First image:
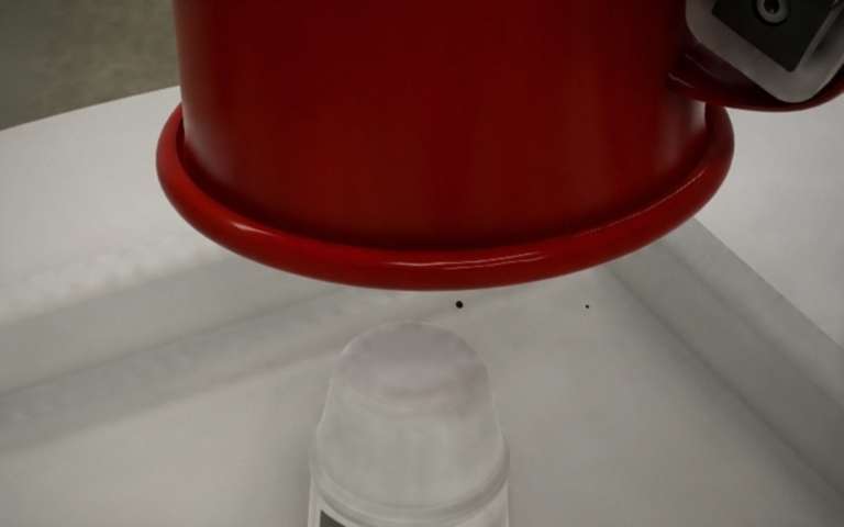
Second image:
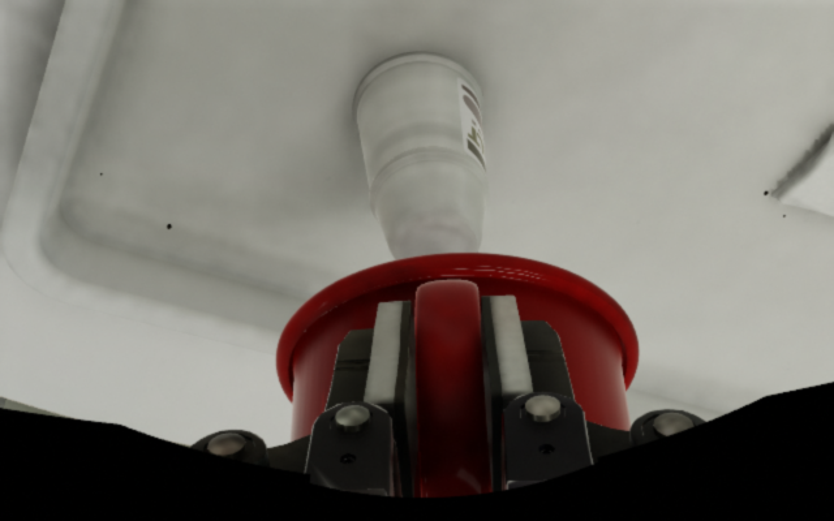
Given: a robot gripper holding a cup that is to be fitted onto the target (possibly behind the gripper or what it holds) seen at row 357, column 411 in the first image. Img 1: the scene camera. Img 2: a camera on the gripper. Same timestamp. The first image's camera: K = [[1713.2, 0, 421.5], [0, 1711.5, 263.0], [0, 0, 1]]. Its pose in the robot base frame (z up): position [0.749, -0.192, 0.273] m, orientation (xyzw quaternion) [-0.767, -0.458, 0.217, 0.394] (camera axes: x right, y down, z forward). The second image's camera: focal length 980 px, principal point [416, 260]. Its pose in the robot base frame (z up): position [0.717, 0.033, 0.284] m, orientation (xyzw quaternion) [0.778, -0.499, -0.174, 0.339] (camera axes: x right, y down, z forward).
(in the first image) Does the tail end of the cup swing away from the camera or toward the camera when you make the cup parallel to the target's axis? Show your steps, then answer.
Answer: Leading end at [445, 151]
20 mm back along its center line: [441, 36]
If it were straight, that would be at [449, 42]
The difference has a component of 6.8 px away from the camera
At about 3.16 px/mm, that's 6.8 / 3.16 = 2.2 mm
Its tail end leans asin(2.2 / 20) = 6° that way, so its leading end points toward the camera
Final answer: toward

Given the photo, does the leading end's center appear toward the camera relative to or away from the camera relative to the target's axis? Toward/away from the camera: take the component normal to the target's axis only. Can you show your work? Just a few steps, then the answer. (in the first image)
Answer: The first image: leading end at [445, 151], target at [411, 357]
The second image: leading end at [455, 358], target at [436, 249]
Let g be the gap along the axis, d the offset away from the first image's camera, and s the offset to the right in the first image
s ≈ 4.3 mm
In the first image it looks 33.2 mm out along the axis: 0.77 g + 0.64 d - 0.01 s = 33.2
In the second image it looks 1.7 mm across the axis (right is positive): -0.89 d - 0.46 s = 1.7
Solving: g = 46.6 mm, d = -4.1 mm
Final answer: toward

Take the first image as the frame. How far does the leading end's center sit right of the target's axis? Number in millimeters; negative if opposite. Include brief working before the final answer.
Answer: Leading end at [445, 151], target at [411, 357]
Gap along the axis ≈ 46.7 mm
Pushed straight on, it lands at [435, 373]
Its miss has a component of 24.3 px right
Scale that way ≈ 5.61 px/mm
Offset = 24.3 / 5.61 = 4.3 mm
Final answer: 4.3

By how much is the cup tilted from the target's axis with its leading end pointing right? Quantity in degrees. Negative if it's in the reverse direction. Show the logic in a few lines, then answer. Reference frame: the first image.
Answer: Leading end at [445, 151]
20 mm back along its center line: [441, 36]
If it were straight, that would be at [449, 42]
The difference has a component of 8.4 px left
At about 6.47 px/mm, that's 8.4 / 6.47 = 1.3 mm
Its tail end leans asin(1.3 / 20) = 4° that way, so its leading end points right
Final answer: 4

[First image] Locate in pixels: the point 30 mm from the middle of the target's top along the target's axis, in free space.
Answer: [416, 220]

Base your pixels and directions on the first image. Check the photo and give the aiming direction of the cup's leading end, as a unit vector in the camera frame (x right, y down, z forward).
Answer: [0.04, 0.86, 0.50]

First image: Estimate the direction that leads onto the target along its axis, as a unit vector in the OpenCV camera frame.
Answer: [-0.03, 0.80, 0.59]

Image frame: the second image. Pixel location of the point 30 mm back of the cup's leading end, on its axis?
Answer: [460, 464]

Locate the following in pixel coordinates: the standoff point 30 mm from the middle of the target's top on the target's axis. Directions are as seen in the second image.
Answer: [445, 325]

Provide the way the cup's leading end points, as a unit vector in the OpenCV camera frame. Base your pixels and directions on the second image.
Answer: [-0.01, -0.78, 0.63]

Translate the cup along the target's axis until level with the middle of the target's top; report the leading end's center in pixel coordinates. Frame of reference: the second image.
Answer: [440, 235]
